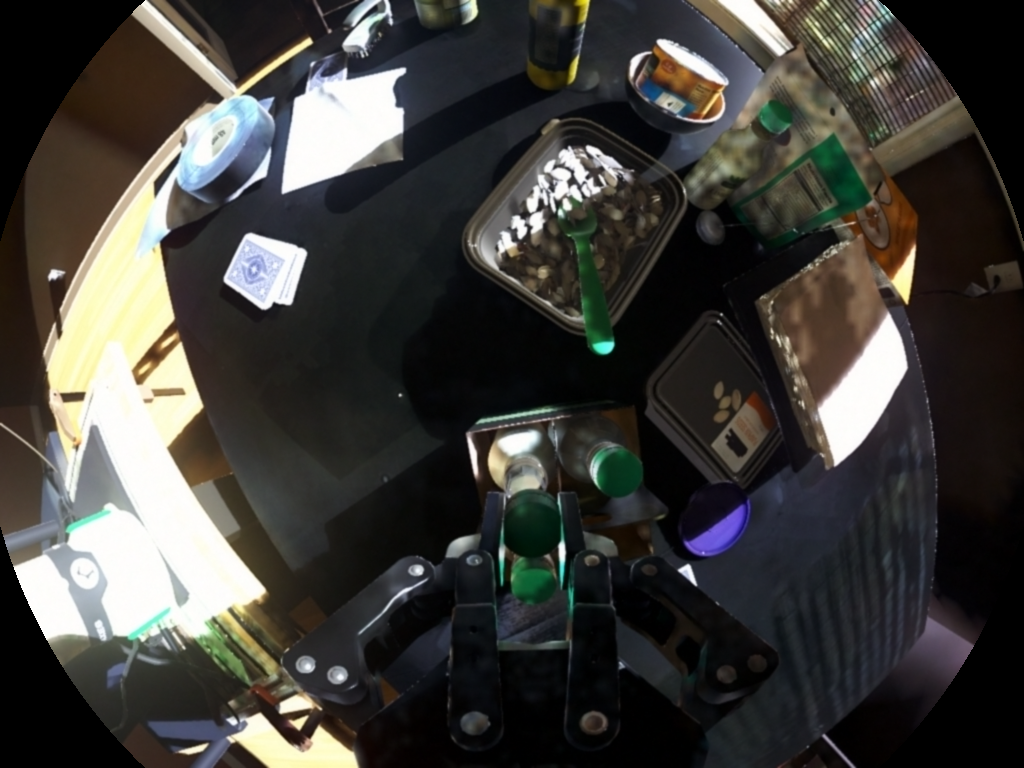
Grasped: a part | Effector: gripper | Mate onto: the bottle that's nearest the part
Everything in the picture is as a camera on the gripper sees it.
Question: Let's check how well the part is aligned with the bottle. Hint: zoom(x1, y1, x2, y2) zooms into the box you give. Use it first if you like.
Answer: zoom(440, 450, 550, 560)
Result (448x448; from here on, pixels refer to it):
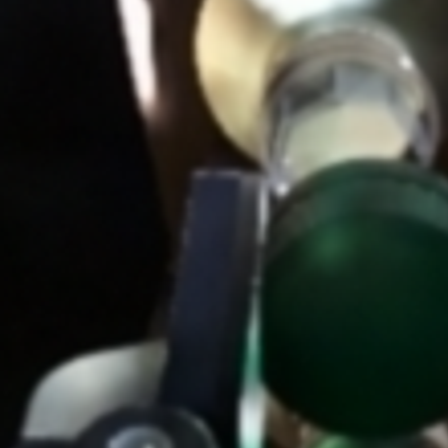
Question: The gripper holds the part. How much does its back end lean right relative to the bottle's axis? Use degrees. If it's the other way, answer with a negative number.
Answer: -2
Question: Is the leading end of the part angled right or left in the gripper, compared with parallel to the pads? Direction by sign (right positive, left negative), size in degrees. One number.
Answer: 0
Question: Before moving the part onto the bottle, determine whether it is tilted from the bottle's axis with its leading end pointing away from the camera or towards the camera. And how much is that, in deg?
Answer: towards, 2°
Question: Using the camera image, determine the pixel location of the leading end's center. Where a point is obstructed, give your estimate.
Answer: (372, 263)
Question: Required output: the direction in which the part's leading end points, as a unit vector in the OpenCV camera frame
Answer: [0.04, -0.06, 1.00]
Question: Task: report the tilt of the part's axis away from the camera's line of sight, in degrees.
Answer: 24°
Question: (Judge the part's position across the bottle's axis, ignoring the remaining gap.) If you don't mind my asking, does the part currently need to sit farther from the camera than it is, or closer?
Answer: closer
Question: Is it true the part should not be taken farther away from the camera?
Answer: Yes
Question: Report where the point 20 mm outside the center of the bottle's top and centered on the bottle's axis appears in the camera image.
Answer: (354, 222)
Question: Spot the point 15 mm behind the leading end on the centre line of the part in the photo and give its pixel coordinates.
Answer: (374, 325)
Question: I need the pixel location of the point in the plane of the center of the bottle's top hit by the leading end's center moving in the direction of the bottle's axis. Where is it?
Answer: (363, 180)
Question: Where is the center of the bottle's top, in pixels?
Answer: (349, 168)
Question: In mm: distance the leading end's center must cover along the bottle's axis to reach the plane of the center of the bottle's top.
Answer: 28.8 mm
